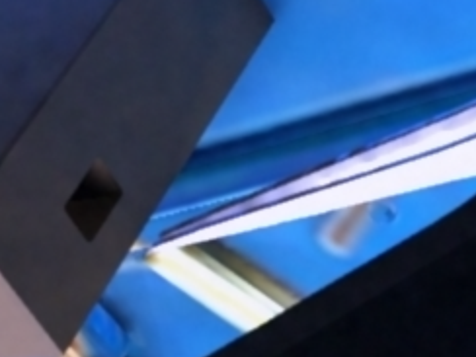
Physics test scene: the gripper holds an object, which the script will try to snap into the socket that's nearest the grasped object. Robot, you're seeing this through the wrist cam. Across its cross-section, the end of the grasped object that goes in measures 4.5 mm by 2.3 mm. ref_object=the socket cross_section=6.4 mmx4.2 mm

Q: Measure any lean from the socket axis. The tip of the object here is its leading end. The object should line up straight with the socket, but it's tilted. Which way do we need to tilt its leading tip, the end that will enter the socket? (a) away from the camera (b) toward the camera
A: b
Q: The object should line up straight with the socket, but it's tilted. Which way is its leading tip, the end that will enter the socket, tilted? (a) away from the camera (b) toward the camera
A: a
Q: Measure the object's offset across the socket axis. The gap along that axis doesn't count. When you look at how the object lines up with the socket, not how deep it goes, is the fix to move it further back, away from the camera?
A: No
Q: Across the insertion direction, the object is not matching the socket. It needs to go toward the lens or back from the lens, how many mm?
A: Toward the lens, 7.0 mm.
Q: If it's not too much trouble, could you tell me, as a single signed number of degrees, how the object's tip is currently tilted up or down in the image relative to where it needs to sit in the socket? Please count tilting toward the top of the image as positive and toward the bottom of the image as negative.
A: -9°
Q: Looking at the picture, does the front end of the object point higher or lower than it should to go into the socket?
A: lower
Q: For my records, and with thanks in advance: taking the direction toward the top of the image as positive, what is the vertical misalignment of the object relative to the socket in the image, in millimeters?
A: -4.1 mm
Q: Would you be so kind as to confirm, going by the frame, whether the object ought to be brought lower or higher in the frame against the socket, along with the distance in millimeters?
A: Higher, 4.1 mm
